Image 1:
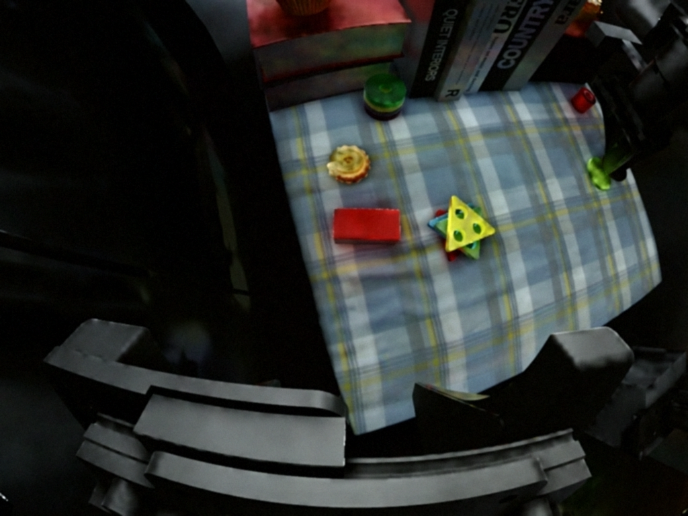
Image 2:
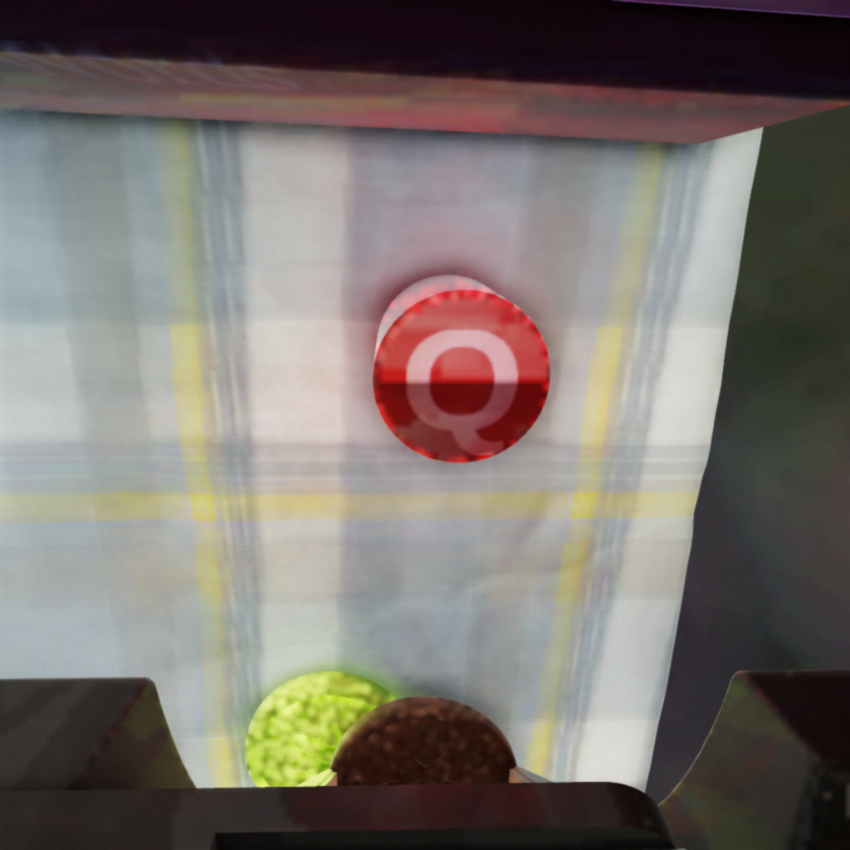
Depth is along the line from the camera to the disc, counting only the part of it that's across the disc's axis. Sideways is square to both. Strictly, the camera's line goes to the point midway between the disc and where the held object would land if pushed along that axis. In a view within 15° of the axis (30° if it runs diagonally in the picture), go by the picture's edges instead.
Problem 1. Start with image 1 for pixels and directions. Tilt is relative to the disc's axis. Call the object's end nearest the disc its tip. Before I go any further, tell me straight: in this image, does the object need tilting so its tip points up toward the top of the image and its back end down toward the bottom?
Yes
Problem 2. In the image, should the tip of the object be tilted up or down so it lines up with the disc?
up
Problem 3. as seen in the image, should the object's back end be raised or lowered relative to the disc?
it should be lowered.
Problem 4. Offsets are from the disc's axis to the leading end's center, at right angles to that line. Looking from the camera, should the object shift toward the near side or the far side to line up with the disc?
Near side
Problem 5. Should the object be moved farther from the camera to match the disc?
No
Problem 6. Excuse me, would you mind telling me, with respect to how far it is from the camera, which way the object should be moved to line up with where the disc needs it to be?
Nearer the camera
